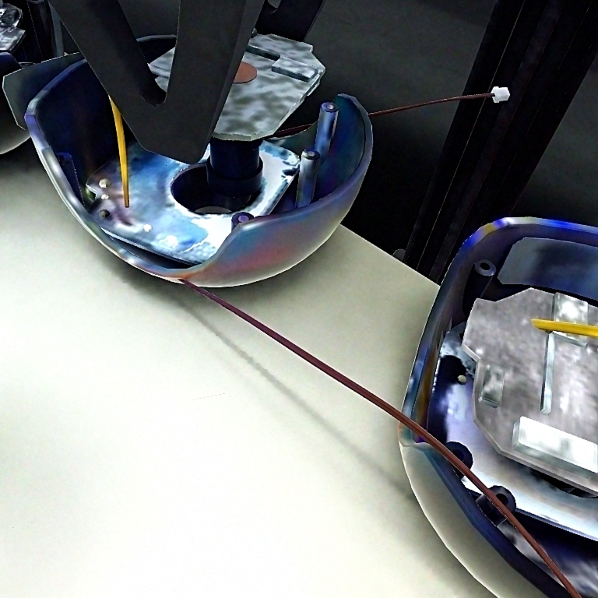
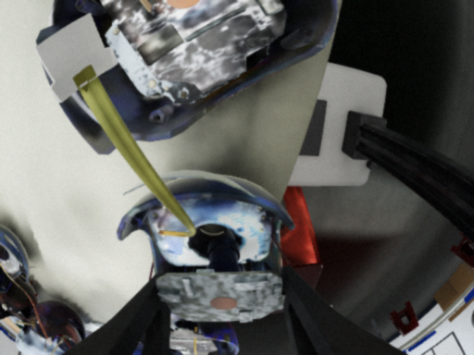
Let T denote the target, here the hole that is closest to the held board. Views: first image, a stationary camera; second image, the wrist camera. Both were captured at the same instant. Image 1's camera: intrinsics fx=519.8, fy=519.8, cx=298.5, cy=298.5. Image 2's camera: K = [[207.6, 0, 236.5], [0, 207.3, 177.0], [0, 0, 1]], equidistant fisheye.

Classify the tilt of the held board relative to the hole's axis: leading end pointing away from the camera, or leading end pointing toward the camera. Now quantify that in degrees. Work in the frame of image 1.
0.6 degrees away
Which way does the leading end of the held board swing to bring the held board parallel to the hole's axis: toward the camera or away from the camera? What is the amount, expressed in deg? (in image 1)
0.6 degrees toward
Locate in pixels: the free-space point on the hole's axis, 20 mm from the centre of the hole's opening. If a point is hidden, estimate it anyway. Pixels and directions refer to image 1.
(211, 125)
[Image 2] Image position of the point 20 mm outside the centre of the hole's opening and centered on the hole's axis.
(210, 272)
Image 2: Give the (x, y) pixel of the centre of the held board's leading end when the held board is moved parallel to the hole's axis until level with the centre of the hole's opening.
(223, 247)
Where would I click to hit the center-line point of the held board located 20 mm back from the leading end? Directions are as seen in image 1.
(234, 120)
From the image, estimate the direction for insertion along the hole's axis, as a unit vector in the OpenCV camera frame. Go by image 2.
[-0.06, -0.44, 0.90]
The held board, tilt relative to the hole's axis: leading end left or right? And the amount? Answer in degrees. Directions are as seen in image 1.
0.9 degrees right
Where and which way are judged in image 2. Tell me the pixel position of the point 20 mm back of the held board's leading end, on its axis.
(223, 278)
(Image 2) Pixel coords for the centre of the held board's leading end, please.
(223, 247)
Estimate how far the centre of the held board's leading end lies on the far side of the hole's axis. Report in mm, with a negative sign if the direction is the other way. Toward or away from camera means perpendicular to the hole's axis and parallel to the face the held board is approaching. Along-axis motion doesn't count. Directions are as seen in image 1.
3
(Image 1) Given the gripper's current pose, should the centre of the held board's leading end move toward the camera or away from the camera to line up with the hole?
toward
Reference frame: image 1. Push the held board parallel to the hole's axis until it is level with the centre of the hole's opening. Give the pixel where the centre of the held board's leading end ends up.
(234, 181)
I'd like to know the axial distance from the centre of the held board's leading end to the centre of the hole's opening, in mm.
0
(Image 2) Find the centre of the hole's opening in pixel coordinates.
(212, 242)
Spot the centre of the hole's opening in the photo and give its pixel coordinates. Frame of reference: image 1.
(212, 186)
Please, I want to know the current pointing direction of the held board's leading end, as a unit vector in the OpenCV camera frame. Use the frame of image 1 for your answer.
[-0.09, 0.64, 0.77]
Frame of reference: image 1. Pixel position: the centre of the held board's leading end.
(234, 181)
